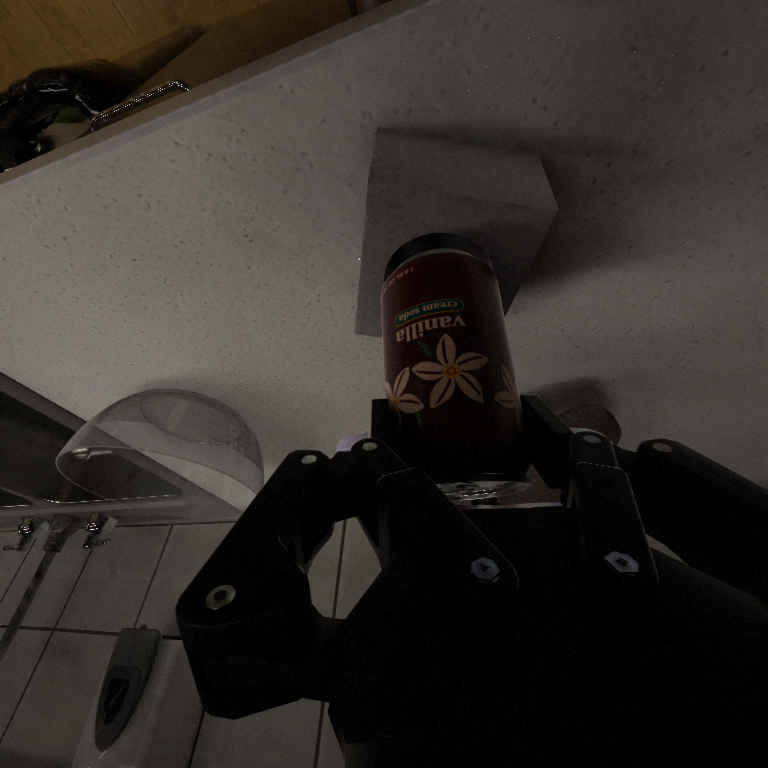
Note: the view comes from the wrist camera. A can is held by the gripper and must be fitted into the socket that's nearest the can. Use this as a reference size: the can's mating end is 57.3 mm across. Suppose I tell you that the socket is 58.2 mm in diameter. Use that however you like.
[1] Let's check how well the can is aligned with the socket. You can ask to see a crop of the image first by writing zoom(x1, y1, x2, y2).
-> zoom(210, 170, 650, 610)
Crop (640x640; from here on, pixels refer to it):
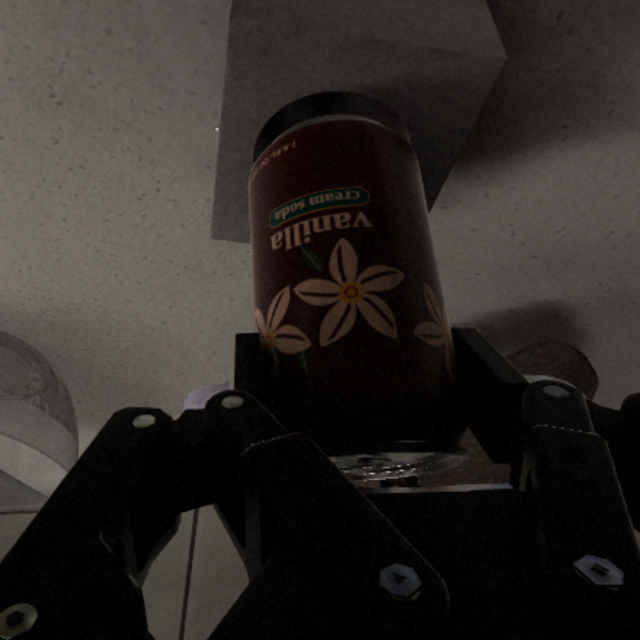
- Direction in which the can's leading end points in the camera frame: [-0.04, -0.91, 0.40]
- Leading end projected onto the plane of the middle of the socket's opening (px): (329, 140)
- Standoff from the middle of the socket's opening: 1.13 cm
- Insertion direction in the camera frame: [0.06, -0.80, 0.59]
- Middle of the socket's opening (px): (331, 161)
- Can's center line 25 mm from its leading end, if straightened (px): (330, 211)
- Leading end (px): (329, 160)
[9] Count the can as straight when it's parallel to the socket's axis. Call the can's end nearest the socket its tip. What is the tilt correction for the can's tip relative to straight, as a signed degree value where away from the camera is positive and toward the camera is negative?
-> +13°
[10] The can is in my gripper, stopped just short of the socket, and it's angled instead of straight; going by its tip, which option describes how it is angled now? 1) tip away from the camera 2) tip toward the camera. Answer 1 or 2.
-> 2
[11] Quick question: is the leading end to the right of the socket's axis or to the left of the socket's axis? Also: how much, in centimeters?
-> Left, 0.05 cm
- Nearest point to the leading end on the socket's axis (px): (331, 182)
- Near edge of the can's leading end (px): (329, 112)
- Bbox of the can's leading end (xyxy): [261, 111, 399, 200]
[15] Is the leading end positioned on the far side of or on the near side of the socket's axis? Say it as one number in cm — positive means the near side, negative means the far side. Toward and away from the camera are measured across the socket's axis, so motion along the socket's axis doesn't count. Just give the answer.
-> +0.96
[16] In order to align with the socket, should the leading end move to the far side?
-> Yes
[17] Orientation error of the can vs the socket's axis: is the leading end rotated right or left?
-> Left
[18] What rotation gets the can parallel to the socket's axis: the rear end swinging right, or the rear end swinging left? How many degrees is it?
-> Left, 4°
